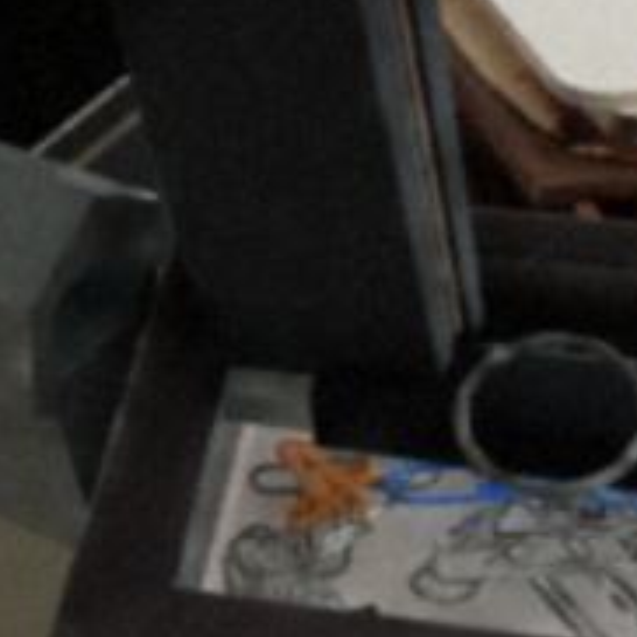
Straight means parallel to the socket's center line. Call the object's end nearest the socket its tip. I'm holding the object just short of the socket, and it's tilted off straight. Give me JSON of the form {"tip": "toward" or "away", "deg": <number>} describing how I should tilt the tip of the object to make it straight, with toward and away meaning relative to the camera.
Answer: {"tip": "toward", "deg": 3.5}
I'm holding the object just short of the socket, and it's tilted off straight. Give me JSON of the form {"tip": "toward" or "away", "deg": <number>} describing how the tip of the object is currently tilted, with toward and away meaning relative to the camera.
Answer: {"tip": "away", "deg": 3.5}
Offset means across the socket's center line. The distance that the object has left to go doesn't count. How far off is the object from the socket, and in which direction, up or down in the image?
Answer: 1.4 mm down
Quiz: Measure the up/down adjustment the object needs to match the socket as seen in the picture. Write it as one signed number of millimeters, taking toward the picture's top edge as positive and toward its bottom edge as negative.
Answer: +1.4 mm
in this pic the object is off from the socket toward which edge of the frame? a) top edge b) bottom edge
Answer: b
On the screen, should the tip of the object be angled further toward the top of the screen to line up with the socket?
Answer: Yes
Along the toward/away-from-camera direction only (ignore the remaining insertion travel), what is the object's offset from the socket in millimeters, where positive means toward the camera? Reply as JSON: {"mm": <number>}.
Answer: {"mm": -4.2}
